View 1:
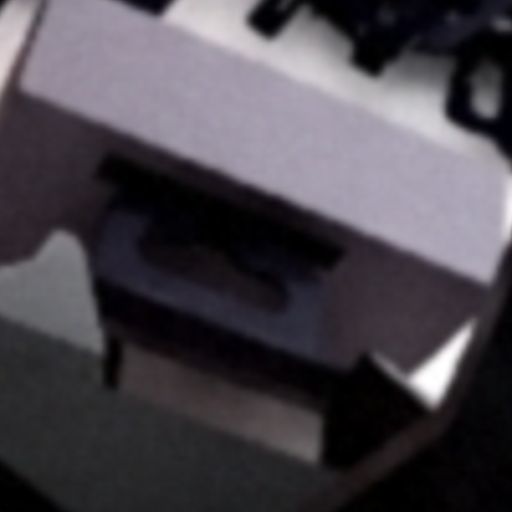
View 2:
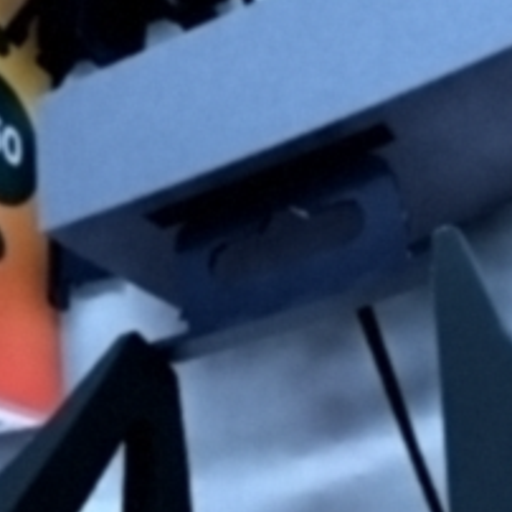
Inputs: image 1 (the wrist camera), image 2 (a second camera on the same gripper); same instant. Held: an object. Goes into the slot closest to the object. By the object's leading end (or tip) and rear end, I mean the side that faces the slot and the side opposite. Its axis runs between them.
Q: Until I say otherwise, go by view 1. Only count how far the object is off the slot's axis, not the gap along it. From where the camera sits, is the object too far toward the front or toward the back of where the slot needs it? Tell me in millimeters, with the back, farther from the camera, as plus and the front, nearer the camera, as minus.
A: +2.3 mm
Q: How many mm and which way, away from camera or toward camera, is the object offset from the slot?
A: 2.3 mm away from the camera.
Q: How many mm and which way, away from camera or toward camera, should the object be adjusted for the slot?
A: 2.3 mm toward the camera.
